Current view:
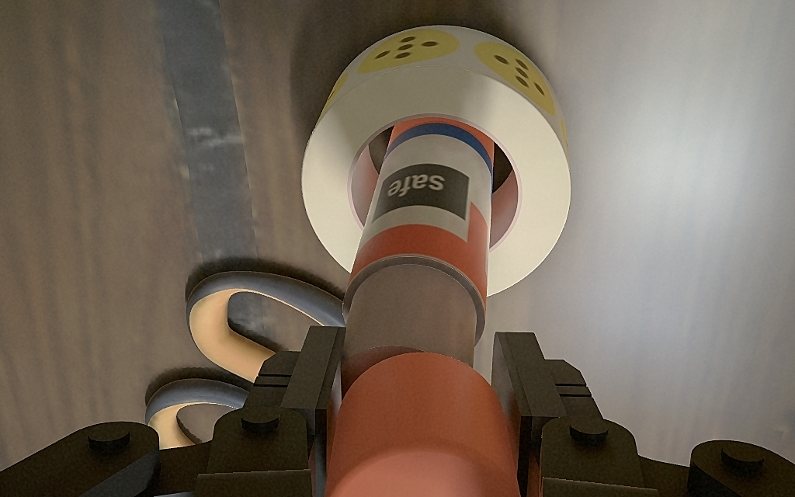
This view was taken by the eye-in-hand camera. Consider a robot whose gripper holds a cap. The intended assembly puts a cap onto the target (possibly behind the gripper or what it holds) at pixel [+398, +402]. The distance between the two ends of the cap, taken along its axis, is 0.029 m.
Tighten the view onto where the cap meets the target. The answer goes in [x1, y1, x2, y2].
[270, 187, 580, 497]
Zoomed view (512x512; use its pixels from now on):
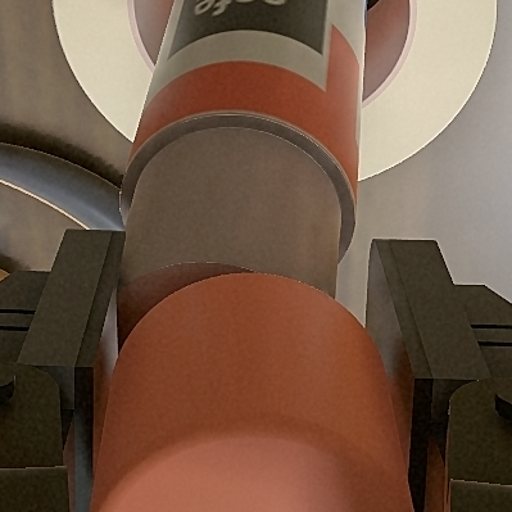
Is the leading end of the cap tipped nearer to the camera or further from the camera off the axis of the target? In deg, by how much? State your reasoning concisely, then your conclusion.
If it were straight, the cap would be seen about 44° from end-on
It's seen about 27° from end-on
Its rear end leans 44 - 27 = 17° nearer to the camera, so its leading end points further from the camera
=> 17° further
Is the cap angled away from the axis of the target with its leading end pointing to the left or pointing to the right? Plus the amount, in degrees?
4° left
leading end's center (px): [249, 402]
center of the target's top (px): [212, 355]
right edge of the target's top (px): [331, 374]
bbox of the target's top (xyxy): [94, 261, 332, 441]
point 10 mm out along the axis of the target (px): [200, 427]
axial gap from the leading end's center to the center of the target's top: 6.2 mm
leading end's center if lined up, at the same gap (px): [205, 399]
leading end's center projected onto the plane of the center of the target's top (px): [254, 358]
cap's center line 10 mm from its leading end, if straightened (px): [238, 479]
